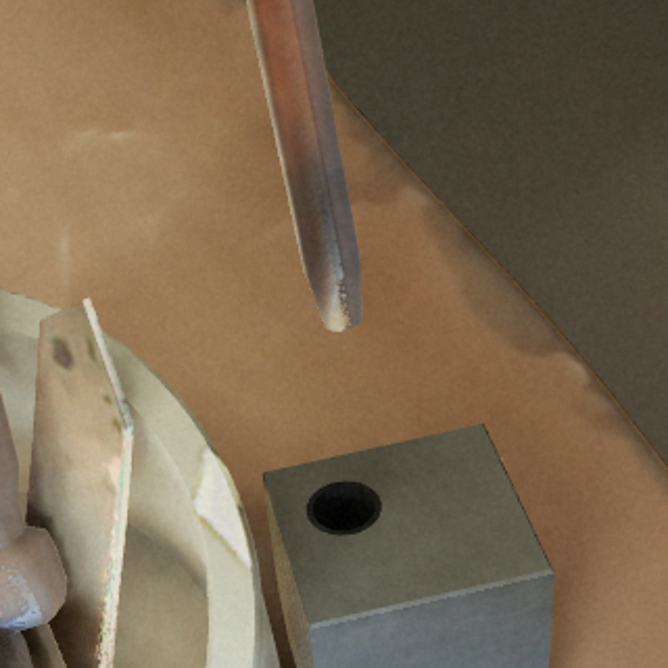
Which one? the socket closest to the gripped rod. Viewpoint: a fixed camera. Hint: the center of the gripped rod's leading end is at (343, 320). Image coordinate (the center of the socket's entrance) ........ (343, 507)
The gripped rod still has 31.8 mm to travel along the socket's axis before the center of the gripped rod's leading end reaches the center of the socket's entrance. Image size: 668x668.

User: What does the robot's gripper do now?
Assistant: Tilt the gripped rod's back end 6 degrees right and 7 degrees toward the camera, pivoting on its leading end. Move the gripped rod 1.9 mm left and 0.9 mm toward the camera. Then guide it straight in.

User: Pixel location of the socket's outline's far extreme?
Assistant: (342, 485)

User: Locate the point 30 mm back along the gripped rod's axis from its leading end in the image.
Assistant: (297, 88)

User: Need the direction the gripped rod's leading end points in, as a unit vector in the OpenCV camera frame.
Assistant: [0.21, 0.75, 0.63]

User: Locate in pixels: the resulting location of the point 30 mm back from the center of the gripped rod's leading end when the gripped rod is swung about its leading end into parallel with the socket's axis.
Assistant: (326, 101)

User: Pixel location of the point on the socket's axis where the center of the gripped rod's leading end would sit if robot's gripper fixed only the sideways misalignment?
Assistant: (327, 326)

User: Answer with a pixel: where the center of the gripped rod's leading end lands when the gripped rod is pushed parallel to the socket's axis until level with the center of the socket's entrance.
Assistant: (357, 502)
